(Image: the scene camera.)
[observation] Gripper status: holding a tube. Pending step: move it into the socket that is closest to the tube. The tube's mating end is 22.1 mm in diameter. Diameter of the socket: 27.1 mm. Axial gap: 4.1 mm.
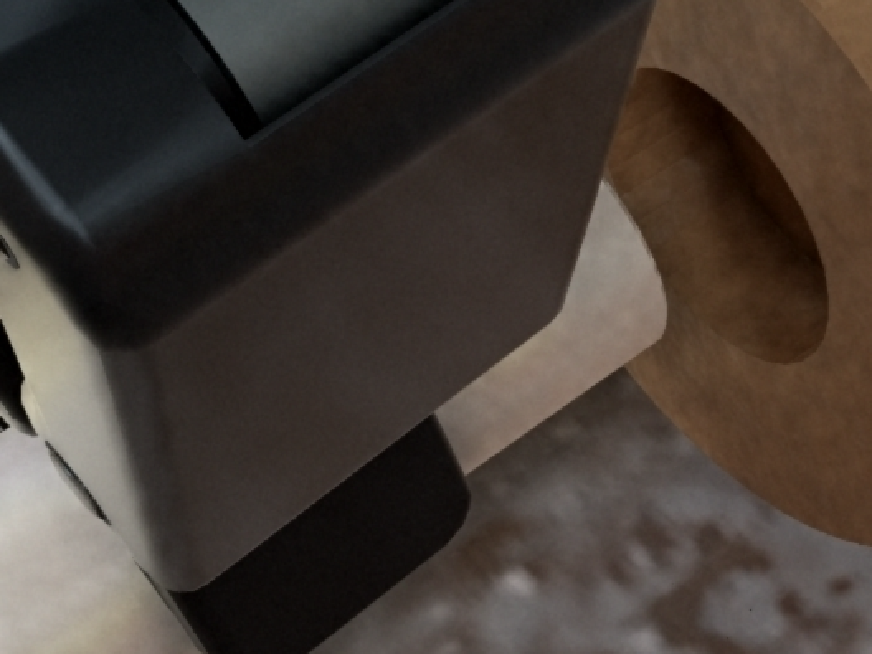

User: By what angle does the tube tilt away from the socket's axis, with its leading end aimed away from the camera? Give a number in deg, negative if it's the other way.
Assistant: -5
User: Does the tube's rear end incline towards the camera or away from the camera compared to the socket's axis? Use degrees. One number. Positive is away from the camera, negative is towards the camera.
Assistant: +5
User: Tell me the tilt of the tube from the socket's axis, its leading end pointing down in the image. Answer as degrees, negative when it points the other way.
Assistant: -1
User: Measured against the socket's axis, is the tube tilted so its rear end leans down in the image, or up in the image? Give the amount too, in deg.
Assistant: 1 deg down
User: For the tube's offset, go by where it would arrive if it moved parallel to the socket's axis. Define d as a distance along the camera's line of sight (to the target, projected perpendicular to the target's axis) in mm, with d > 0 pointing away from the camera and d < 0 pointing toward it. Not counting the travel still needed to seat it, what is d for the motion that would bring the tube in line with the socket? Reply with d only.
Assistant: -12.1
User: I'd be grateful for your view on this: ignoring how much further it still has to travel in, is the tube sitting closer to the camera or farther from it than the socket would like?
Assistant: farther
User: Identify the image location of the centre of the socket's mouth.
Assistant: [712, 218]
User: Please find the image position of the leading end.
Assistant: [586, 228]
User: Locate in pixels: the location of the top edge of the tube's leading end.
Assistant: [511, 116]
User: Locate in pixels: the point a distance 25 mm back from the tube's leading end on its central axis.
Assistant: [328, 397]
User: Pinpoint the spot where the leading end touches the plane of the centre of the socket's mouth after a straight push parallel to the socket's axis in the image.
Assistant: [624, 203]
